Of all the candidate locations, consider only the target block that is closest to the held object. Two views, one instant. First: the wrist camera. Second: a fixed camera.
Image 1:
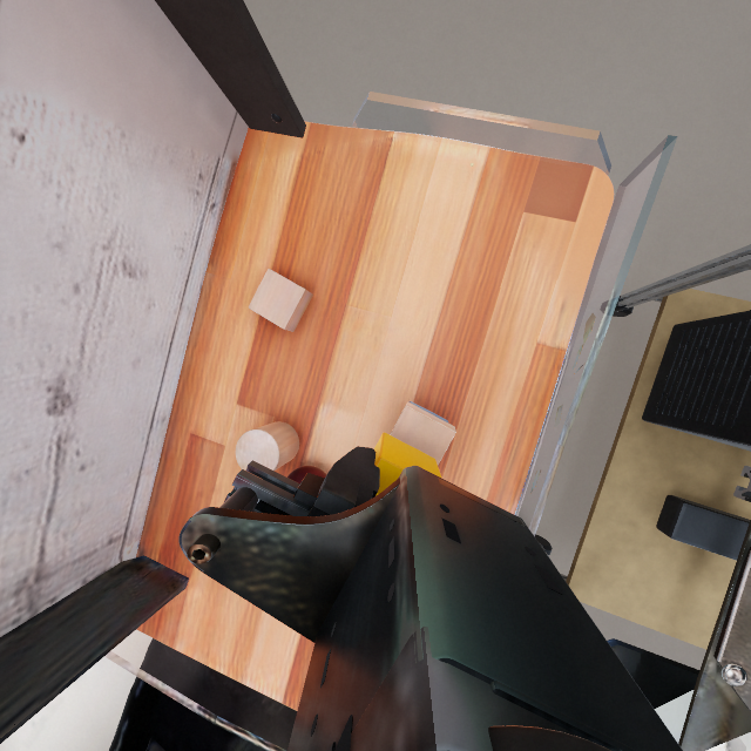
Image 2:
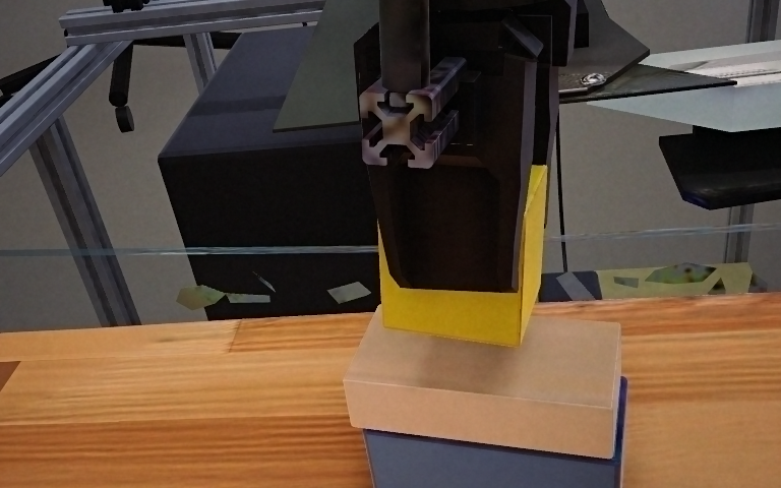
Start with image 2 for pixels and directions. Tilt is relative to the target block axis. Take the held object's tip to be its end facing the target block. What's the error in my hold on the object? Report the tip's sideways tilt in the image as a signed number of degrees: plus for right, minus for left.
-6°
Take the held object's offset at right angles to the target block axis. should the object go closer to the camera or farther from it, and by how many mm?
farther from the camera, 3 mm
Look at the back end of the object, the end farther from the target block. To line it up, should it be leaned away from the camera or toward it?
Toward it
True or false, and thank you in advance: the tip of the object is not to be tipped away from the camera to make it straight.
False
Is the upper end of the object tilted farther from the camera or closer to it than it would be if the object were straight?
farther
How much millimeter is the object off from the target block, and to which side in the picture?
3 mm to the left
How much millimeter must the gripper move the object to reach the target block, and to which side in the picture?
3 mm to the right
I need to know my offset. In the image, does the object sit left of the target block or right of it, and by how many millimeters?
Left of it, 3 mm
